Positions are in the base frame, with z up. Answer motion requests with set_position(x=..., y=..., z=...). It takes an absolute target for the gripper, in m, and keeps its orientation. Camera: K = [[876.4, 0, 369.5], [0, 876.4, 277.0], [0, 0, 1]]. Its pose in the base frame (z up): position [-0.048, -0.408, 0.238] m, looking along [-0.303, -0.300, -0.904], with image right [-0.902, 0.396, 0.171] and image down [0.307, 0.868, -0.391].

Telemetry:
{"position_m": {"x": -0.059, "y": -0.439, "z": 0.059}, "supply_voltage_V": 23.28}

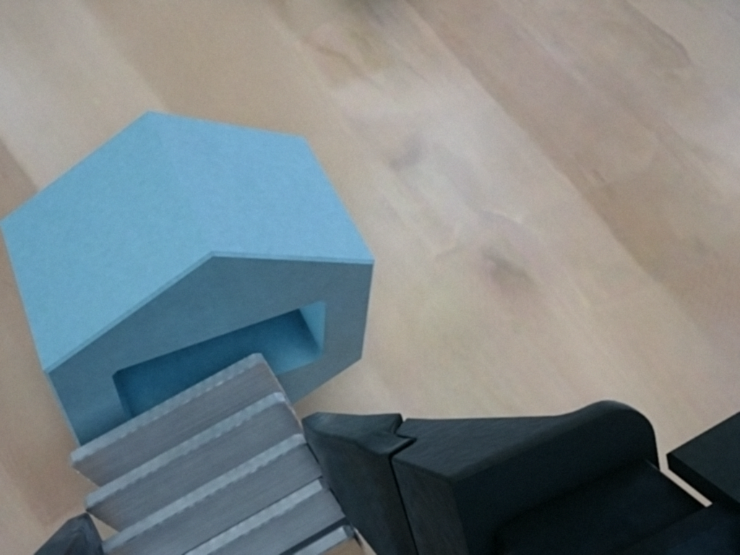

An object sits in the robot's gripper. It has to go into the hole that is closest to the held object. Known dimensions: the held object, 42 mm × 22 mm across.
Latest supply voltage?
23.28 V

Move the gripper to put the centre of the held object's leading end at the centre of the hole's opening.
set_position(x=-0.070, y=-0.445, z=0.068)
